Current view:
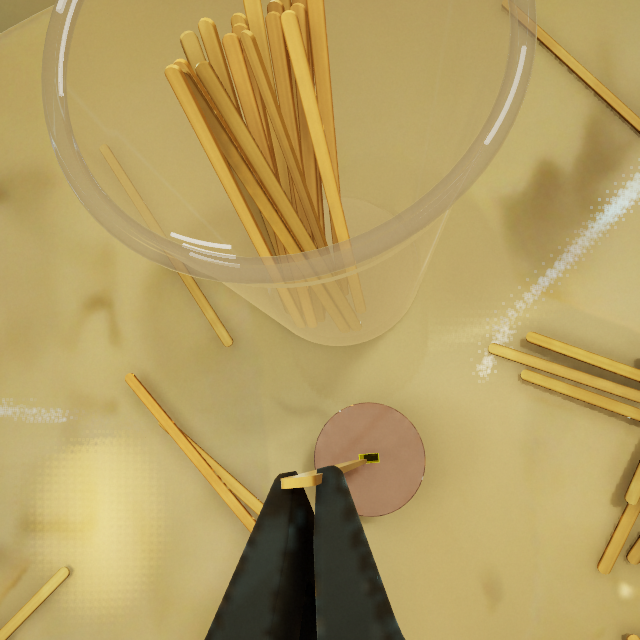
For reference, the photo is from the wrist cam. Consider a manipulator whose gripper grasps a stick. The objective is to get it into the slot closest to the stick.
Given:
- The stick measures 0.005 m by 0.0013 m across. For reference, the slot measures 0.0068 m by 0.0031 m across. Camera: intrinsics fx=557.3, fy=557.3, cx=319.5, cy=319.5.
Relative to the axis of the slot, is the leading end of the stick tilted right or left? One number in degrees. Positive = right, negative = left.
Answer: +1

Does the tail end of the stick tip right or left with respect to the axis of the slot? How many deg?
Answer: 1° left

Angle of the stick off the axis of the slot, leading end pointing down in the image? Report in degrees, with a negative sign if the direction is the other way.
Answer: 0

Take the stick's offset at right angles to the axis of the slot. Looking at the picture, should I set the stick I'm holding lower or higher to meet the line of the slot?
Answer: higher
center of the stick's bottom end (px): (360, 461)
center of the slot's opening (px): (369, 458)
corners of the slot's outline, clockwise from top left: (359, 454), (377, 453), (378, 462), (360, 463)
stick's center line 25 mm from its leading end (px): (355, 462)
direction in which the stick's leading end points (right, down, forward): [0.13, 0.22, 0.97]
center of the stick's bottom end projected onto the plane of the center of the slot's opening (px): (360, 461)
